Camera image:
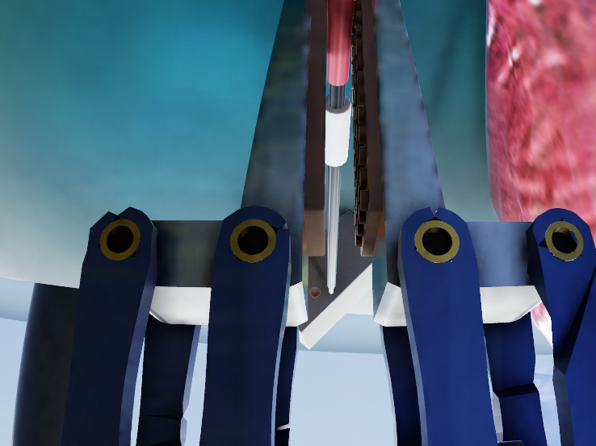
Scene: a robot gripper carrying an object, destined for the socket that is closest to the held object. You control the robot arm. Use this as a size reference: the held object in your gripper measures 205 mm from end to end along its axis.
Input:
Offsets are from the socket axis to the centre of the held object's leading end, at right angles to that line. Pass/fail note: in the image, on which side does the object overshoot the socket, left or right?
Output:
Right

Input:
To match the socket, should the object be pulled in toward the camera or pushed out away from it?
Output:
Pushed out

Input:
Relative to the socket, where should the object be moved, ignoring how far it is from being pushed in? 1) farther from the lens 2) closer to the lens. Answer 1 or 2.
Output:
1

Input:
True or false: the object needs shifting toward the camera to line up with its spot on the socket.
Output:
False

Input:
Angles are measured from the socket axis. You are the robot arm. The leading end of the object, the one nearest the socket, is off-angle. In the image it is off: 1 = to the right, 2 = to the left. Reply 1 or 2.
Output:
2

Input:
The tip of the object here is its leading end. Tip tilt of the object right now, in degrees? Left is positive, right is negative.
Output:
+4°
